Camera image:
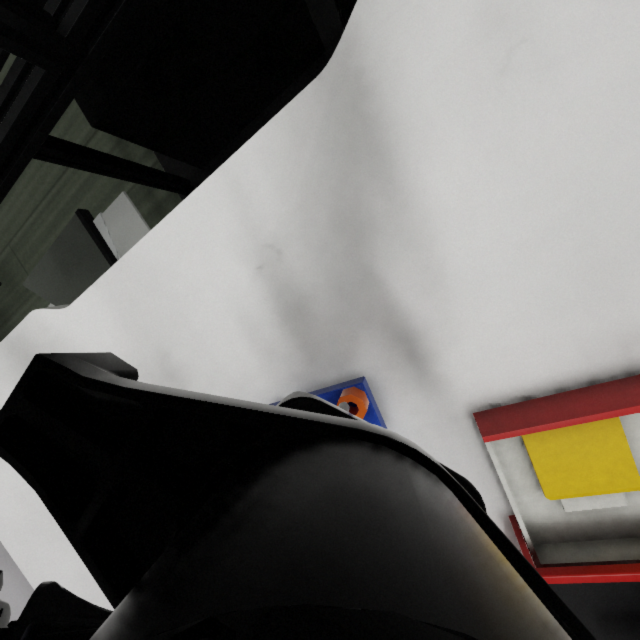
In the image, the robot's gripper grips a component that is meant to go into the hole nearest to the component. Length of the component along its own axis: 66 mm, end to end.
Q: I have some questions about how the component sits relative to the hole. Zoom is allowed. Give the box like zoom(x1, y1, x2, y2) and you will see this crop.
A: zoom(290, 340, 390, 440)
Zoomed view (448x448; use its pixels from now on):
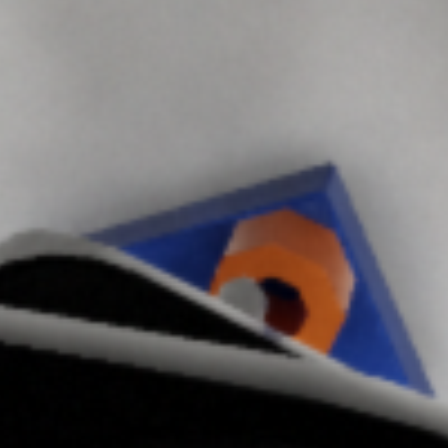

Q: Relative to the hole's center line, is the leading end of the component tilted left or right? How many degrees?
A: Can't tell exactly from this view: probably between 11 degrees left and 18 degrees right. I'd look again from closer, or from another side.

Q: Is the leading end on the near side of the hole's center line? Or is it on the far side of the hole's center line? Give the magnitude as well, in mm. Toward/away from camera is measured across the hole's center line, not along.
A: 8 mm to the near side

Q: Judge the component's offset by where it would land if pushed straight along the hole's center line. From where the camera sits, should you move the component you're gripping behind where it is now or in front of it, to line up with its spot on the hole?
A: Behind
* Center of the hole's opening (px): (273, 308)
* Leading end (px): (246, 286)
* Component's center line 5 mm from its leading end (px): (240, 305)
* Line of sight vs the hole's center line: 32 degrees
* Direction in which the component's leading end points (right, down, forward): [0.24, -0.24, 0.94]
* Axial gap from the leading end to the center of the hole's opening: 11 mm
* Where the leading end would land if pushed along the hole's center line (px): (260, 250)
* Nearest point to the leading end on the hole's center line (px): (259, 348)
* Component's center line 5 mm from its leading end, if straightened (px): (238, 305)
